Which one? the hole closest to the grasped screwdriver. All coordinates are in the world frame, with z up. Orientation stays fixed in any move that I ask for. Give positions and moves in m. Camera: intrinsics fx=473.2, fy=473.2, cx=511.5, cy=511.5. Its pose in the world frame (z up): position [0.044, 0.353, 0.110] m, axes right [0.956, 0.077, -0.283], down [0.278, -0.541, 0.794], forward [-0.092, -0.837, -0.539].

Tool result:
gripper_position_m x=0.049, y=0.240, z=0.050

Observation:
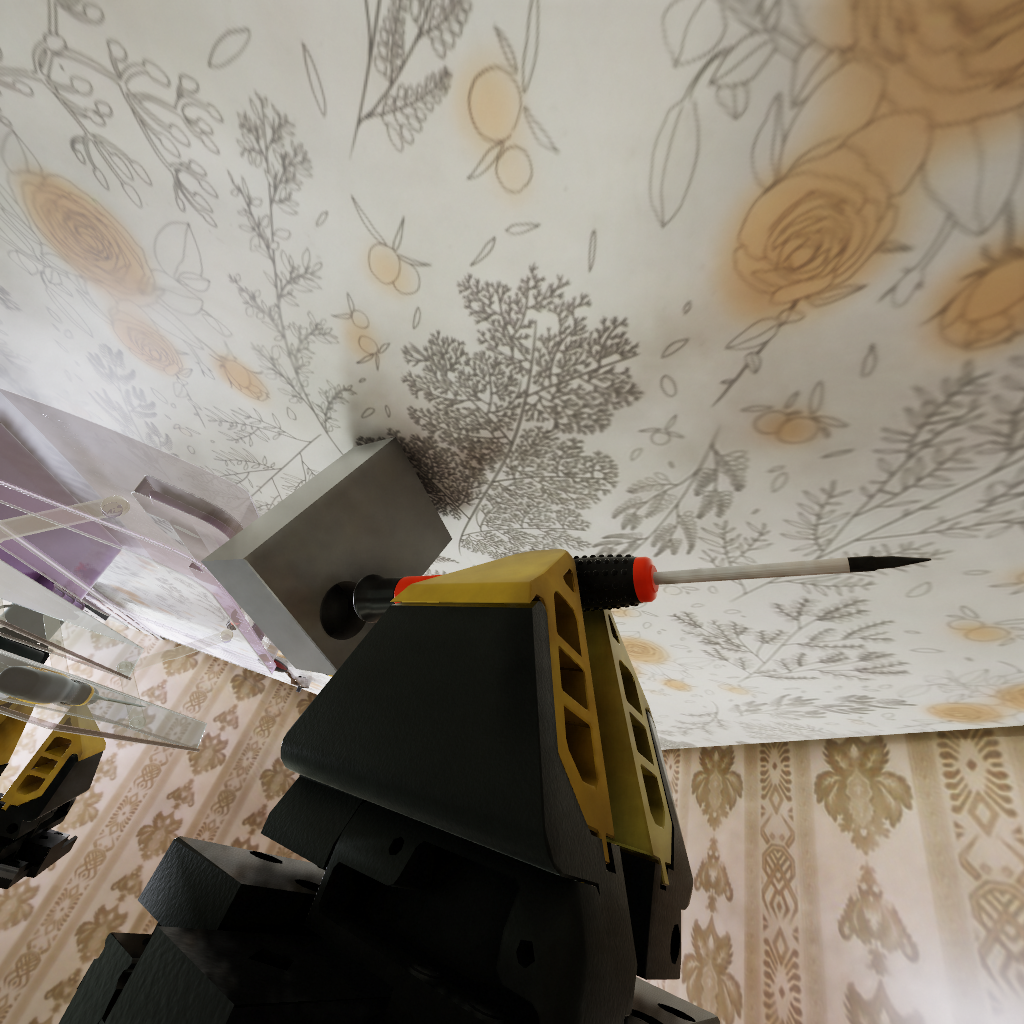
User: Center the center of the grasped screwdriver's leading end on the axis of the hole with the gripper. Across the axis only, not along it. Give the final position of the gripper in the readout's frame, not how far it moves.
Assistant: x=0.049, y=0.240, z=0.055
